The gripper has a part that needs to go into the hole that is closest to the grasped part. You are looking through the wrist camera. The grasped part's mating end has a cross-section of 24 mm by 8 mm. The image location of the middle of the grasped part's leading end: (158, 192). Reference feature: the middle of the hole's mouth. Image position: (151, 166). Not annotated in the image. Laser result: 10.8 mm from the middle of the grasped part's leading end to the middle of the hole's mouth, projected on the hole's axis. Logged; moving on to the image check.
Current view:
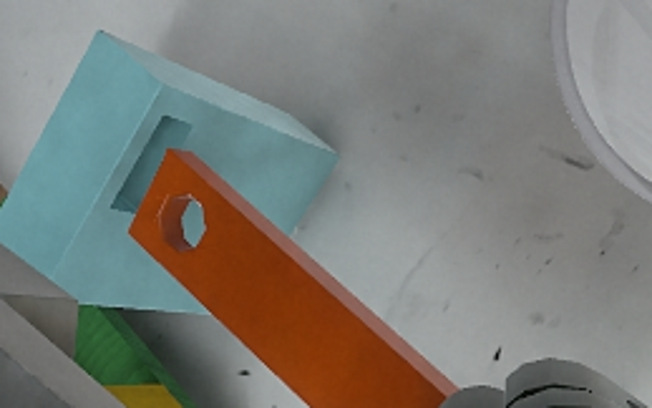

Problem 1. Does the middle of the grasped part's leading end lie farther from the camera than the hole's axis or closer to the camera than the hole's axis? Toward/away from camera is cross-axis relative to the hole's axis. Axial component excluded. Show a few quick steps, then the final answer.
Leading end at (158, 192), hole at (151, 166)
Gap along the axis ≈ 10.8 mm
Pushed straight in, it lands at (130, 166)
Its miss has a component of 15.1 px closer to the camera
Scale that way ≈ 2.75 px/mm
Offset = 15.1 / 2.75 = 5.5 mm
So: Closer

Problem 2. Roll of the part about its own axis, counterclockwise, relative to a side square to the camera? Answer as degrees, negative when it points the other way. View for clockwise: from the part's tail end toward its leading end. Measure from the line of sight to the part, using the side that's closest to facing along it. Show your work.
Across its leading end, its midline runs from (138, 233) to (180, 149)
Square to the camera, that would run from (124, 228) to (193, 156)
So it's rolled about 26° counterclockwise
So: 26

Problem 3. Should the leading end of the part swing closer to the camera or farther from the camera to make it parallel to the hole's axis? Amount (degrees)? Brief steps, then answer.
Leading end at (158, 192)
50 mm back along its center line: (297, 319)
If it were straight, that would be at (299, 319)
The difference has a component of 1.0 px closer to the camera
At about 2.04 px/mm, that's 1.0 / 2.04 = 0.5 mm
Its tail end leans asin(0.5 / 50) = 1° that way, so its leading end points farther from the camera
So: 1° closer

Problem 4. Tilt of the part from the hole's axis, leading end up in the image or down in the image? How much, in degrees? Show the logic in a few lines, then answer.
Leading end at (158, 192)
50 mm back along its center line: (297, 319)
If it were straight, that would be at (299, 319)
The difference has a component of 1.5 px down in the image
At about 4.47 px/mm, that's 1.5 / 4.47 = 0.3 mm
Its tail end leans asin(0.3 / 50) = 0° that way
So: 0°

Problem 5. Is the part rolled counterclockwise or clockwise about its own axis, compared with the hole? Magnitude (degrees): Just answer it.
6° counterclockwise

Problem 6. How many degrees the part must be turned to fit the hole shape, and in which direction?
6° clockwise
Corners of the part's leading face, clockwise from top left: (167, 146), (192, 151), (150, 234), (126, 232)
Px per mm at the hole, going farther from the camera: 2.7
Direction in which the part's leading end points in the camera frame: [-0.71, -0.63, 0.30]
